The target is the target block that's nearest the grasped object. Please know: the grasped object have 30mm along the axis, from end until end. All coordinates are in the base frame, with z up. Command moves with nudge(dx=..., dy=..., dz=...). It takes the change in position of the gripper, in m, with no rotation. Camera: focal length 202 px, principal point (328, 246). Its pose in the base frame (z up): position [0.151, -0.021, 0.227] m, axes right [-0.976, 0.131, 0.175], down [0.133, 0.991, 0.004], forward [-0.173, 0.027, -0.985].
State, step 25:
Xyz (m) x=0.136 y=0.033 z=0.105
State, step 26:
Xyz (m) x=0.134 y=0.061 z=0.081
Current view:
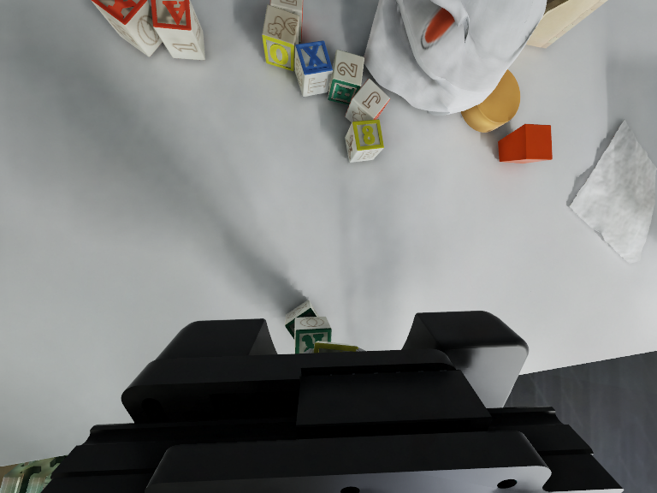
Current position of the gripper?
x=0.134 y=0.061 z=0.081
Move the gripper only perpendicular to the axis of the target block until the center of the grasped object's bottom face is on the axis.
nudge(dx=0.013, dy=-0.010, dz=0.000)
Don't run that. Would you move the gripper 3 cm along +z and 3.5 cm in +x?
nudge(dx=0.035, dy=0.000, dz=0.030)
